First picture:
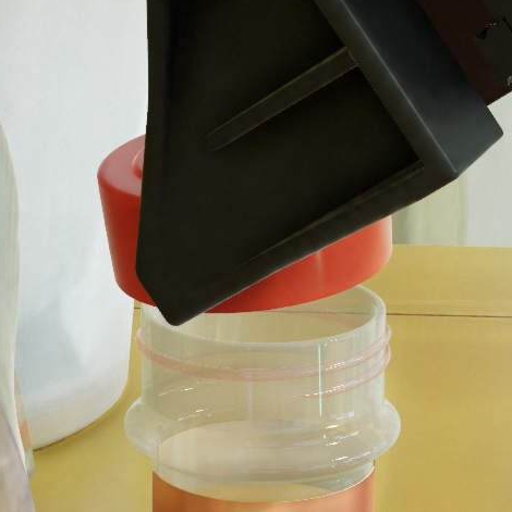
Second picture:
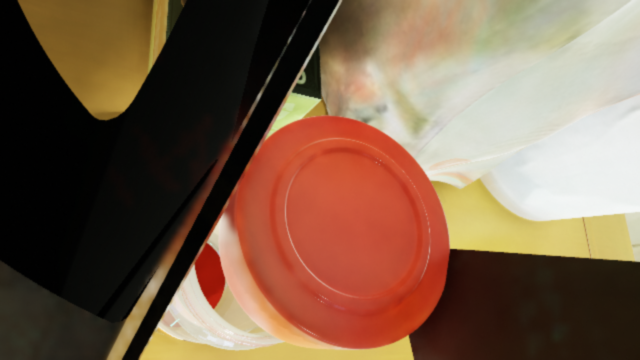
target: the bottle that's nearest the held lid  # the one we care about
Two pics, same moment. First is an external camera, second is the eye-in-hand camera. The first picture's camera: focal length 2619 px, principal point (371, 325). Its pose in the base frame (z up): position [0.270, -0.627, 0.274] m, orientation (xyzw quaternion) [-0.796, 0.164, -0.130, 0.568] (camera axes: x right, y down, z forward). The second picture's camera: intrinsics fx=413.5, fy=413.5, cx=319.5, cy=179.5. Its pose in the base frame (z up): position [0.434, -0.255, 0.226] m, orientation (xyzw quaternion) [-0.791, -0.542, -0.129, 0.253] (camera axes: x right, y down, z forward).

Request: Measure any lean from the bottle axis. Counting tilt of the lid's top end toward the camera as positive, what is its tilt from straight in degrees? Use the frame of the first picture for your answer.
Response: 3°

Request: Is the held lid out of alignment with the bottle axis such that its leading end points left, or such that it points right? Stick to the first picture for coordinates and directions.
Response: Right

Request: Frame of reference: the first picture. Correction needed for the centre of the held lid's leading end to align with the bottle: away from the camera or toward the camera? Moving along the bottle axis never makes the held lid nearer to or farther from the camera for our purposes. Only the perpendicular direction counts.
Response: Toward

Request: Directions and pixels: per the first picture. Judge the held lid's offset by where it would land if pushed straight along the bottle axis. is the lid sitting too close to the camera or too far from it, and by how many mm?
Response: too far from the camera, 9.7 mm

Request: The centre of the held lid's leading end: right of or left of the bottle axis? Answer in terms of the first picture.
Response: Left

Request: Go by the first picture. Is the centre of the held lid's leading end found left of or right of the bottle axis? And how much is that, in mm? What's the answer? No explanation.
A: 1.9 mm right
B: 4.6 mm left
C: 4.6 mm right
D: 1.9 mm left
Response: D
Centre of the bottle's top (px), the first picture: (263, 304)
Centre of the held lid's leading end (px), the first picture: (253, 261)
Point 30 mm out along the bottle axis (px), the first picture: (265, 143)
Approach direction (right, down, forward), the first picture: [-0.02, 0.95, 0.32]
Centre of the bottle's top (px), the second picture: (274, 252)
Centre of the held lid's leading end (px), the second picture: (316, 242)
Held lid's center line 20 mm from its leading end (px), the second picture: (354, 220)
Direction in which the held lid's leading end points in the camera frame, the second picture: [-0.42, 0.37, 0.83]
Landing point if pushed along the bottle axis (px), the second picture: (307, 245)
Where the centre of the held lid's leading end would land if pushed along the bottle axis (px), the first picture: (253, 288)
